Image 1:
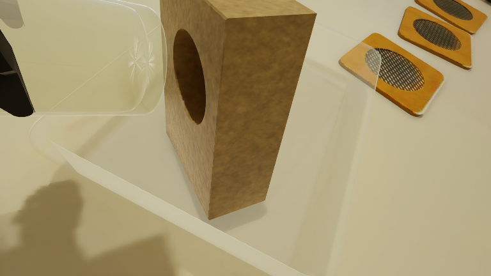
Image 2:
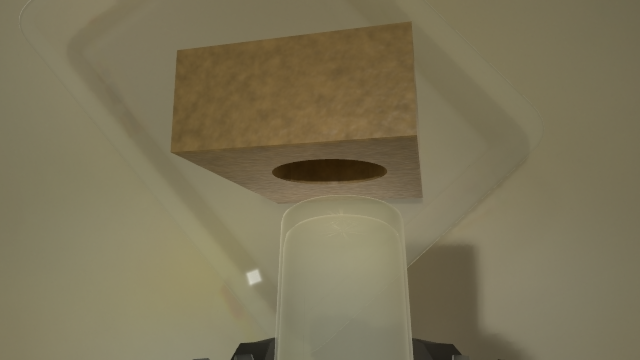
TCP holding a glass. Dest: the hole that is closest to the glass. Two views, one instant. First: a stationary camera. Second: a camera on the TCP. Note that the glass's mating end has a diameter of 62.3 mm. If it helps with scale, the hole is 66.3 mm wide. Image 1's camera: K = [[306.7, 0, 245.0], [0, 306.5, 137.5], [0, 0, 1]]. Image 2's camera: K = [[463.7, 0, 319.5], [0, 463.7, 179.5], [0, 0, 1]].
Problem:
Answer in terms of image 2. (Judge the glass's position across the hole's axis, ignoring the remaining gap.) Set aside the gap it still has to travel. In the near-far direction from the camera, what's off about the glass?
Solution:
It's too near the camera.
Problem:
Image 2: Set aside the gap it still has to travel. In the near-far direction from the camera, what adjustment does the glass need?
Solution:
Move it farther from the camera.
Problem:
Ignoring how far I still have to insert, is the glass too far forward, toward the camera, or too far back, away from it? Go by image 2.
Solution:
It's too far forward.
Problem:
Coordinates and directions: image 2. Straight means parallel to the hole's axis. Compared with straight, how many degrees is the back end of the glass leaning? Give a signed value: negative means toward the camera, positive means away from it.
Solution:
-14°
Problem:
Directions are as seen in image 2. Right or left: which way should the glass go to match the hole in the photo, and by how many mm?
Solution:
Left, 7 mm
